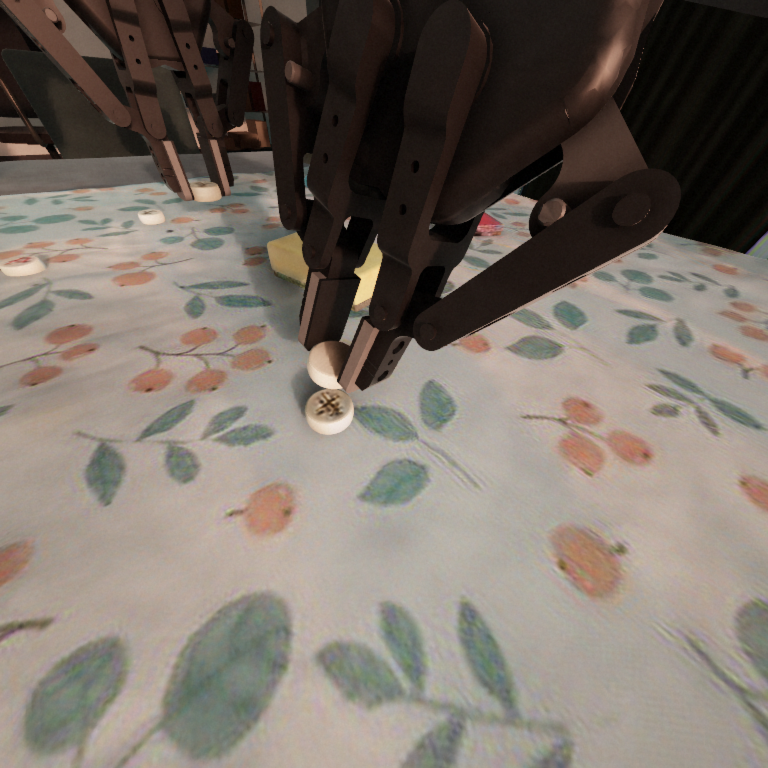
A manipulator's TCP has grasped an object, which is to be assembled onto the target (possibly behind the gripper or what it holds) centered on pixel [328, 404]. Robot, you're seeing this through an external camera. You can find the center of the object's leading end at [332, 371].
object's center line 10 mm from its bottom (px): [334, 357]
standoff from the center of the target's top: 13 mm
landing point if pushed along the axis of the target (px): [334, 389]

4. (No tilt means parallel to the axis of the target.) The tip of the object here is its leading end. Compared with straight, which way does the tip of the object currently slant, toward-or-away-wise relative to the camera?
Away from the camera

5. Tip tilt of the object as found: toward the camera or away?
As found, the tip is tilted 7° away from the camera.

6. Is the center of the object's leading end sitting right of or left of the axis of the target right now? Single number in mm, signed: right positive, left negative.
4

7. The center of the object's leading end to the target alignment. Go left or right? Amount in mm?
4 mm left

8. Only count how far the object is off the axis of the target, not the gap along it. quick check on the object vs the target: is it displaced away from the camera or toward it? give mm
away from the camera, 10 mm

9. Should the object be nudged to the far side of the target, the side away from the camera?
No

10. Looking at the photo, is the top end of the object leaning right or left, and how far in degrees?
Right, 9°
